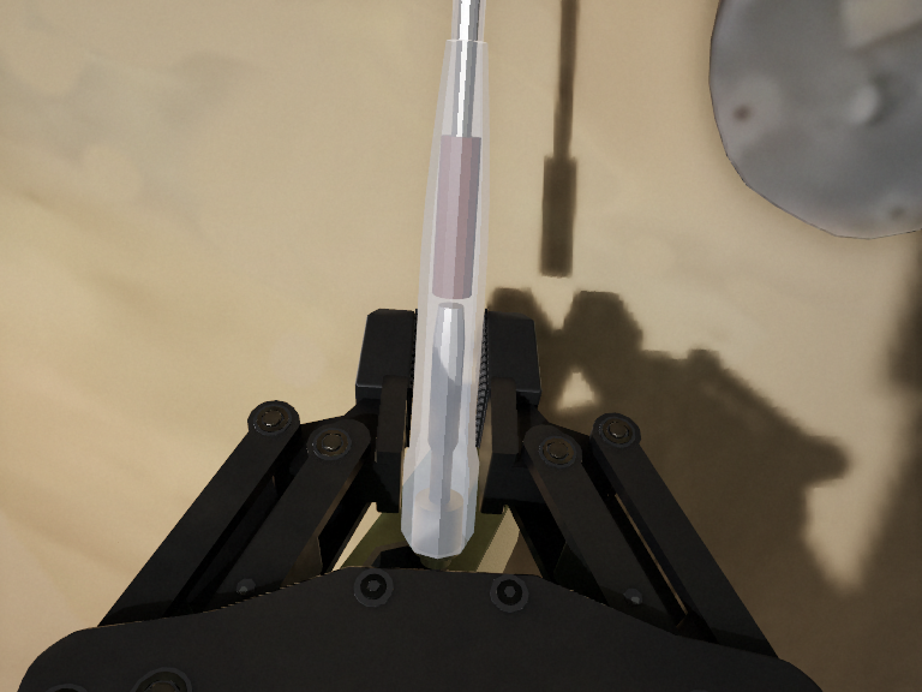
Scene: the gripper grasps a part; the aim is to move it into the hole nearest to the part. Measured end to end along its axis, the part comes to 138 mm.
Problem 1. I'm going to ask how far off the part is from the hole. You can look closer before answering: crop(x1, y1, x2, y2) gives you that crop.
crop(290, 380, 600, 690)
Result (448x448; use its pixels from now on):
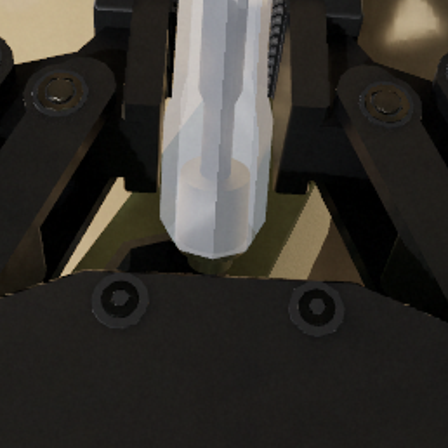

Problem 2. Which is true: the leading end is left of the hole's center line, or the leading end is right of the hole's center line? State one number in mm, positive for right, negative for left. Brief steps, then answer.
Leading end at [209, 263], hole at [166, 277]
Gap along the axis ≈ 5.5 mm
Pushed straight in, it lands at [205, 294]
Its miss has a component of 40.8 px right
Scale that way ≈ 7.24 px/mm
Offset = 40.8 / 7.24 = 5.6 mm
Final answer: 5.6

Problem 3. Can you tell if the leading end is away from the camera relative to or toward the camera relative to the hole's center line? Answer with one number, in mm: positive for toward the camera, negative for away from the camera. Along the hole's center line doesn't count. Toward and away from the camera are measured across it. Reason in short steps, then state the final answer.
Leading end at [209, 263], hole at [166, 277]
Gap along the axis ≈ 5.5 mm
Pushed straight in, it lands at [205, 294]
Its miss has a component of 11.9 px toward the camera
Scale that way ≈ 5.33 px/mm
Offset = 11.9 / 5.33 = 2.2 mm
Final answer: 2.2

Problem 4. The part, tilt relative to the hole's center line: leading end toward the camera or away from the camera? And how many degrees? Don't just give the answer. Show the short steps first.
If it were straight, the part would be seen about 47° from end-on
It's seen about 55° from end-on
Its rear end leans 55 - 47 = 8° away from the camera, so its leading end points toward the camera
Final answer: Toward, 8°

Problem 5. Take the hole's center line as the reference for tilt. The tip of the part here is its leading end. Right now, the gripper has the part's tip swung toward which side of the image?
Right

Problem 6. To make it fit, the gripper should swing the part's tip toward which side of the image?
Left

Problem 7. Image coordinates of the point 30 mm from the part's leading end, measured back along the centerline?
[222, 61]

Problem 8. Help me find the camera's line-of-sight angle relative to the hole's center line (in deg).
46°

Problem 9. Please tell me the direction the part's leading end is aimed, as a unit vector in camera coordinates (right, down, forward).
[-0.06, 0.94, 0.32]

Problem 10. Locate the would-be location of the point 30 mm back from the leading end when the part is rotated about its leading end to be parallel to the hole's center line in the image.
[235, 78]
